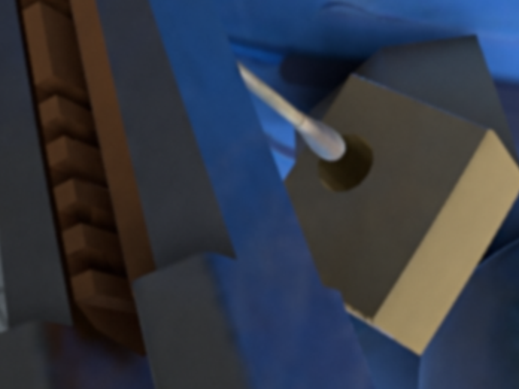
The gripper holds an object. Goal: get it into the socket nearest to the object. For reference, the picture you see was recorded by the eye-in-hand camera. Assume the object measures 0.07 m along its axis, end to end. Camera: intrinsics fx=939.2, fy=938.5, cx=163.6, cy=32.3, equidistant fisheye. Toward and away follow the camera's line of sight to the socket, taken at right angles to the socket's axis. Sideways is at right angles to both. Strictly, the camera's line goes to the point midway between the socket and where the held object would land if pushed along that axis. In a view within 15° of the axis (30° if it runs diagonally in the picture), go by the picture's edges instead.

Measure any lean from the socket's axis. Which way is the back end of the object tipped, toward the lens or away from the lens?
Toward the lens

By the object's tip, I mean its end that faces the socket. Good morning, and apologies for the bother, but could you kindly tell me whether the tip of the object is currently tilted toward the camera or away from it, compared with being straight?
Away

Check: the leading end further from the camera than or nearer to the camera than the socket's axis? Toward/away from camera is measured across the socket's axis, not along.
Nearer

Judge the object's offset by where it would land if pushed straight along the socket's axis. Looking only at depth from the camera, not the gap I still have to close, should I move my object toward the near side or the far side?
Toward the far side.

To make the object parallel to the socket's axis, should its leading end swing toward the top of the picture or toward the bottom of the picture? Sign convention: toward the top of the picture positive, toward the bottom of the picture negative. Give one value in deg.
-2.6

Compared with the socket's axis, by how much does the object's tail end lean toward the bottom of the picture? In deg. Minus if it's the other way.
2.6

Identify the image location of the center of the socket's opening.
(345, 162)

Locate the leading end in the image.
(336, 151)

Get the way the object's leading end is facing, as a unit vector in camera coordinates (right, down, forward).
[0.53, 0.41, 0.74]

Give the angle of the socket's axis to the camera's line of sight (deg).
36.6 degrees

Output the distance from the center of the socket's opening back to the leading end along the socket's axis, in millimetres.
7.0 mm
